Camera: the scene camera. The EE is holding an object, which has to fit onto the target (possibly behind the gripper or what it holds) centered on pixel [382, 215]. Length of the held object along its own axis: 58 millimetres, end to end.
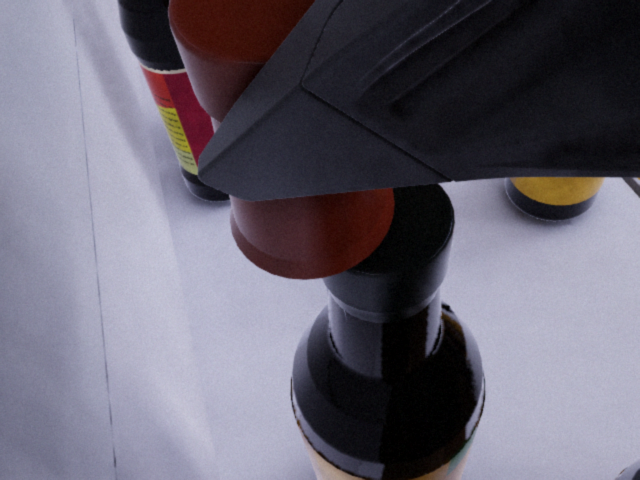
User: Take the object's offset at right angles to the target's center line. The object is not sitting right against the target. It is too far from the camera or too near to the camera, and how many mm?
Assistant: Too far from the camera, by 2.7 mm.

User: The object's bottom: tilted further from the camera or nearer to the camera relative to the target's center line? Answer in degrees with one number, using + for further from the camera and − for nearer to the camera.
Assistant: 5
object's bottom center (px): [311, 205]
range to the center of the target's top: 13.9 cm
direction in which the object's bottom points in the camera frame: [0.11, 0.52, 0.85]
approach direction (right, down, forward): [0.11, 0.60, 0.79]
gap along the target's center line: 3.6 mm
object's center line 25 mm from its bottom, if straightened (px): [295, 125]
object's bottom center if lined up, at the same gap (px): [382, 206]
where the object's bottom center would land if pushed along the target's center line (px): [313, 215]
